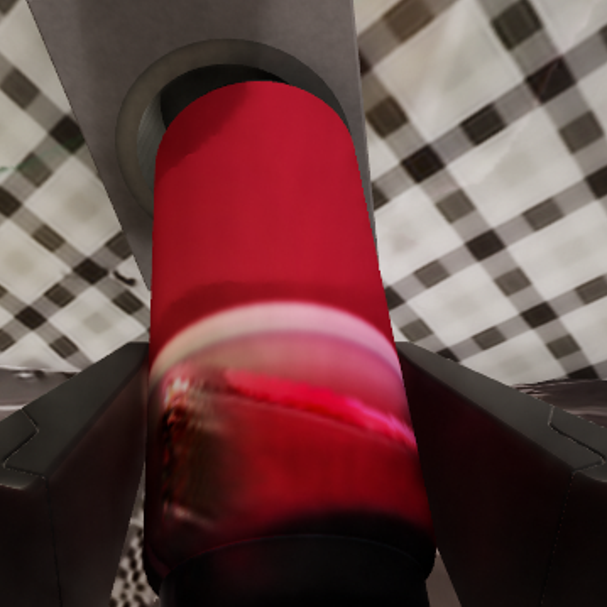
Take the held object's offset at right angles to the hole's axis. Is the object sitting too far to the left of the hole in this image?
No

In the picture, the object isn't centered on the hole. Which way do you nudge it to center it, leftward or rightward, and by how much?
Leftward, 5.7 mm

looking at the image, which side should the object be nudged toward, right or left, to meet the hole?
left

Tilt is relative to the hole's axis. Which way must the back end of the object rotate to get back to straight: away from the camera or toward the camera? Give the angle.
Toward the camera, 2°

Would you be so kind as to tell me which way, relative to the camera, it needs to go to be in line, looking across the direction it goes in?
Away from the camera

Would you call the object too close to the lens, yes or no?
Yes

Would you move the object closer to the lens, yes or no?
No

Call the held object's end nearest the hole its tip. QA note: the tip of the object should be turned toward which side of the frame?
Right

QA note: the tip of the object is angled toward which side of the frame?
Left

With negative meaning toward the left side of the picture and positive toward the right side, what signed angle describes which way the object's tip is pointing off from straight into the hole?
-8°
